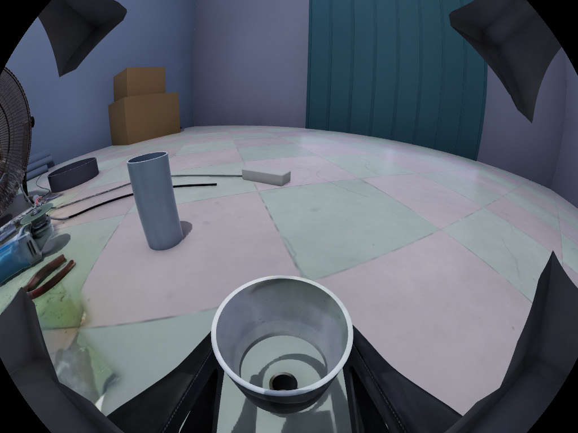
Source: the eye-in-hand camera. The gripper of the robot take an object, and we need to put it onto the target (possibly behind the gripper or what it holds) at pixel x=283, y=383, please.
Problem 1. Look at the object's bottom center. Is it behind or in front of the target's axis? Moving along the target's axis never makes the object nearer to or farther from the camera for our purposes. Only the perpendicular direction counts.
Behind
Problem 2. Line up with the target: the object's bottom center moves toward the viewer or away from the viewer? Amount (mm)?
Toward, 2.9 mm
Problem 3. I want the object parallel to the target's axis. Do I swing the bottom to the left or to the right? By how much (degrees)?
Left, 1 degree
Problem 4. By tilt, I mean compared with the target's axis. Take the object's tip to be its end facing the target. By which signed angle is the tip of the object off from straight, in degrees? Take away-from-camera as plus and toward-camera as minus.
+5°
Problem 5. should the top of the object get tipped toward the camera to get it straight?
no
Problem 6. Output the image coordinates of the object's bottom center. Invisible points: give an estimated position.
[283, 371]
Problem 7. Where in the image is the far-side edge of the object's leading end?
[284, 333]
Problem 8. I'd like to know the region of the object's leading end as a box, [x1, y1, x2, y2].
[237, 333, 329, 413]
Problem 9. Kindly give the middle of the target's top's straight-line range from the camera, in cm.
15.4 cm
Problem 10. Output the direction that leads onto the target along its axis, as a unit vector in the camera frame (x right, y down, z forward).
[-0.02, 0.88, 0.47]
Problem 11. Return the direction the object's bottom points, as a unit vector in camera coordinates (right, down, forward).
[-0.01, 0.84, 0.54]
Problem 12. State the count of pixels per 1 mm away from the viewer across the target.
1.4
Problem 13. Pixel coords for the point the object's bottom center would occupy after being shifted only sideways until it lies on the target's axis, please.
[283, 375]
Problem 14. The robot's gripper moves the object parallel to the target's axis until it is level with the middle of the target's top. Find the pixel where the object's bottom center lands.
[283, 379]
